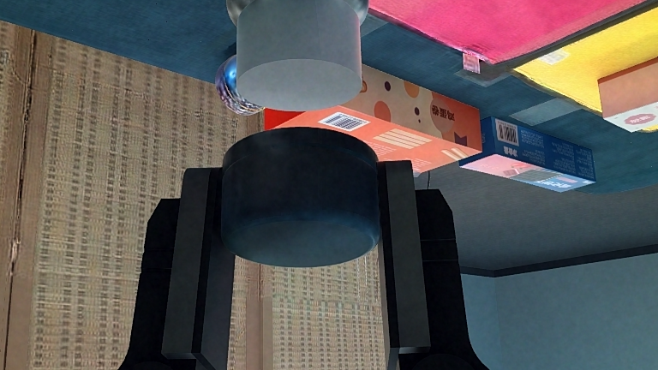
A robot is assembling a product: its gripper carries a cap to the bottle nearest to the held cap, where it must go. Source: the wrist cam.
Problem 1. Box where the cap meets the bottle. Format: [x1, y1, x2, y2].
[190, 10, 480, 300]
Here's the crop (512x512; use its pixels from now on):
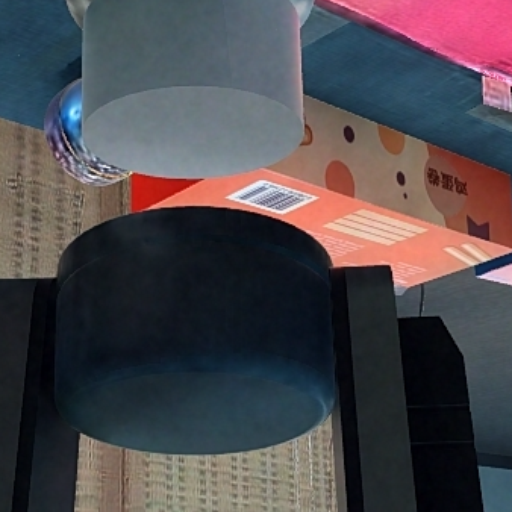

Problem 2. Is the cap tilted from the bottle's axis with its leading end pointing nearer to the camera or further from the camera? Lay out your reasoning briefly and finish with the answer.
If it were straight, the cap would be seen about 72° from end-on
It's seen about 63° from end-on
Its rear end leans 72 - 63 = 9° nearer to the camera, so its leading end points further from the camera
Answer: Further

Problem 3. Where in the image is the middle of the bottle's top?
x=193, y=137

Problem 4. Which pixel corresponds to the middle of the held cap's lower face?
x=196, y=272

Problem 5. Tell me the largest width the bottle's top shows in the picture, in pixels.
221 px

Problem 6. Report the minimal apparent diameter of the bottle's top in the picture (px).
95 px

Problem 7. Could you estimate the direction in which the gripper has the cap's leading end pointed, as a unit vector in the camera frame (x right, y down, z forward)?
[-0.02, -0.91, 0.42]

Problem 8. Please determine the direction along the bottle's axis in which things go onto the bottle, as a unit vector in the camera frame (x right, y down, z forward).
[-0.03, -0.96, 0.28]

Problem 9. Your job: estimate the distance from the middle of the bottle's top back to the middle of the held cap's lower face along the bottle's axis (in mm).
17.8 mm

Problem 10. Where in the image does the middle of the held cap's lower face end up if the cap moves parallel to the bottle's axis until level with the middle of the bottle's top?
x=193, y=131

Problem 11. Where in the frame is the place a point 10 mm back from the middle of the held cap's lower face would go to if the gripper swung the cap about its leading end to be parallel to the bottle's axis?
x=197, y=356
